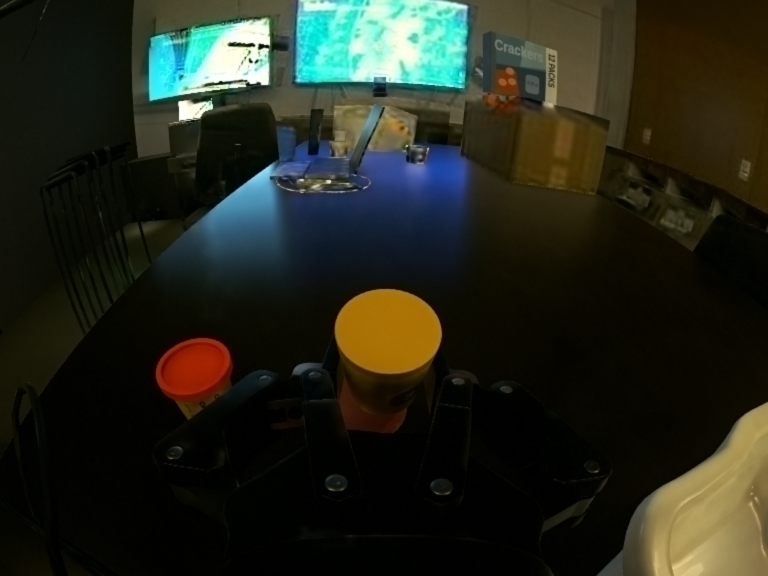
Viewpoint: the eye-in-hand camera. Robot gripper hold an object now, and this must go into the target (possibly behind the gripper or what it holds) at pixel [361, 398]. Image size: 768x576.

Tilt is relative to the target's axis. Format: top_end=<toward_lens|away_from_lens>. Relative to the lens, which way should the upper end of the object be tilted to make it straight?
top_end=away_from_lens

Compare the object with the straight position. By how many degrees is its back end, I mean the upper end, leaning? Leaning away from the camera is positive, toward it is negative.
-14.4°

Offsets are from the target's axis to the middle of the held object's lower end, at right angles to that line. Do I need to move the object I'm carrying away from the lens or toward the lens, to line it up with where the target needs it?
I need to move it away from the lens.

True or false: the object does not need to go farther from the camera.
False

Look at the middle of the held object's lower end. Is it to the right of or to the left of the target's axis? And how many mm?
right, 12 mm
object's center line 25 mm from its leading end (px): (385, 361)
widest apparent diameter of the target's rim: 78 px
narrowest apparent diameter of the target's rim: 59 px
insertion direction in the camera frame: [-0.05, 0.86, 0.51]
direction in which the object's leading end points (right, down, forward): [-0.05, 0.70, 0.71]
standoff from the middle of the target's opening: 14 mm
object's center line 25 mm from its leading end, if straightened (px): (385, 351)
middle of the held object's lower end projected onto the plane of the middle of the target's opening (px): (381, 400)
